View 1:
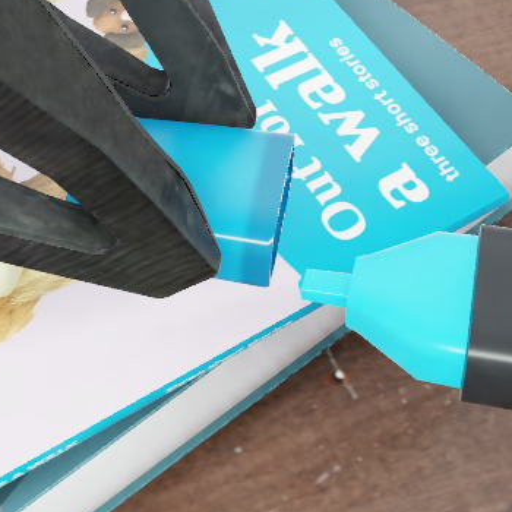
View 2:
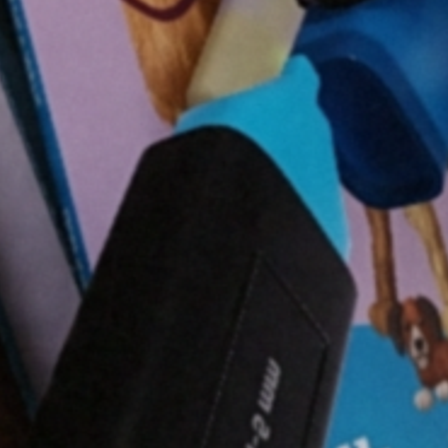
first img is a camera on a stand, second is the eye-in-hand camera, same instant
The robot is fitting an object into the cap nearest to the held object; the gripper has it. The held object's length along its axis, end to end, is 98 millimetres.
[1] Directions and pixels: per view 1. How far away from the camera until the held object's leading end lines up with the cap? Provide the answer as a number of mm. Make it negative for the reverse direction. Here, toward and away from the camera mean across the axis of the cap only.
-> 13

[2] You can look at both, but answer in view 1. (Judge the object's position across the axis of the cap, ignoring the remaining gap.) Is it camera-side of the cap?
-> Yes.

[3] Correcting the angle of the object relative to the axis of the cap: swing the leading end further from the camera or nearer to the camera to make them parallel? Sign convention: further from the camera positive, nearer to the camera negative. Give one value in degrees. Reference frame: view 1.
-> -6

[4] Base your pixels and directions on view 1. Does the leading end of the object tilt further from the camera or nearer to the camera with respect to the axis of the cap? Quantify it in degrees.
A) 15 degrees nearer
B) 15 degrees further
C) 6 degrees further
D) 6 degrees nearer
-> C

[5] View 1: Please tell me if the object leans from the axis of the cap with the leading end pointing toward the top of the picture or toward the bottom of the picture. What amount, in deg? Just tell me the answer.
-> 0 degrees

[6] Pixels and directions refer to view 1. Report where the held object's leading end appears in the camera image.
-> (297, 283)

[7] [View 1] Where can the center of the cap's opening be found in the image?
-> (282, 208)

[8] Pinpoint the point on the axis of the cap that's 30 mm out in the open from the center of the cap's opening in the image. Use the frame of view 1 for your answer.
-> (468, 235)

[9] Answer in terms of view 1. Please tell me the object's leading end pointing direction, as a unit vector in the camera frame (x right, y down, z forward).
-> [-0.98, -0.13, 0.13]

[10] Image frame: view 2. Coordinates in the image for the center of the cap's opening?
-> (363, 140)

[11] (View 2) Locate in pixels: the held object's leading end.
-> (304, 66)

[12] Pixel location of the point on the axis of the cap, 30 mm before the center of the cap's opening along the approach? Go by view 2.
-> (309, 340)

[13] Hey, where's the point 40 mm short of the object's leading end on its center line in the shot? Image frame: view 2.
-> (216, 353)

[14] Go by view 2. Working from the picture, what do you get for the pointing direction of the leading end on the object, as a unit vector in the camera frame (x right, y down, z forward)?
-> [0.29, -0.81, 0.51]

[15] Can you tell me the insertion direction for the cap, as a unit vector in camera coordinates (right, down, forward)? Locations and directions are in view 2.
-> [0.31, -0.86, 0.41]

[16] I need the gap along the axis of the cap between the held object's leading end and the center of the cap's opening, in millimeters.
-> 5 mm

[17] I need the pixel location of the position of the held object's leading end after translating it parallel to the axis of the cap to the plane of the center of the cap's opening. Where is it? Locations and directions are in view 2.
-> (313, 38)

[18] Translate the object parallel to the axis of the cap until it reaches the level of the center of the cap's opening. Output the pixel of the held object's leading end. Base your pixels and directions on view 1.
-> (266, 278)

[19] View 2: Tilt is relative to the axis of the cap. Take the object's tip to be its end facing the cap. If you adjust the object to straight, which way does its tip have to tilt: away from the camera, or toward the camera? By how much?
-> Toward the camera, 6 degrees

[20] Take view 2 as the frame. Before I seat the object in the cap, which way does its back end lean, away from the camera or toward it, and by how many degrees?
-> Toward the camera, by 6 degrees.
